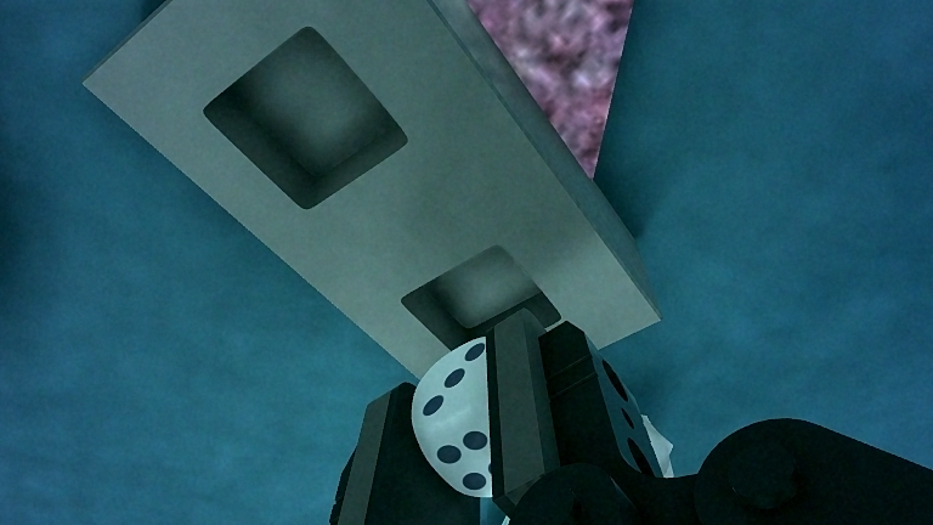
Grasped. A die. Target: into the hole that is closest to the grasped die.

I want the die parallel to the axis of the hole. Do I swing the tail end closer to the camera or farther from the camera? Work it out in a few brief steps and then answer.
If it were straight, the die would be seen about 49° from end-on
It's seen about 37° from end-on
Its tail end leans 49 - 37 = 12° closer to the camera, so its leading end points farther from the camera
Answer: farther

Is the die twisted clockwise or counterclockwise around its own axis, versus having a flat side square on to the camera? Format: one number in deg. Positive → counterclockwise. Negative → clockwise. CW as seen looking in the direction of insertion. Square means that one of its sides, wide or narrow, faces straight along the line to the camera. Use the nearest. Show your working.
Across its leading end, its midline runs from (443, 404) to (527, 355)
Square to the camera, that would run from (433, 383) to (535, 377)
So it's rolled about 31° counterclockwise
Answer: 31

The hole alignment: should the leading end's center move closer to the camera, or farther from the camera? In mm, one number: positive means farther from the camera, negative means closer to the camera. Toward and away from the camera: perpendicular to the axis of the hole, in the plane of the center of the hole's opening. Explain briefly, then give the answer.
Leading end at (484, 380), hole at (482, 309)
Gap along the axis ≈ 18.4 mm
Pushed straight in, it lands at (481, 308)
Its miss has a component of 1.2 px closer to the camera
Scale that way ≈ 3.83 px/mm
Offset = 1.2 / 3.83 = 0.3 mm
Answer: 0.3
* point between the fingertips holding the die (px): (482, 421)
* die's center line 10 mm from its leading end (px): (487, 419)
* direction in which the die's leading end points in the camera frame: [-0.01, -0.44, 0.90]
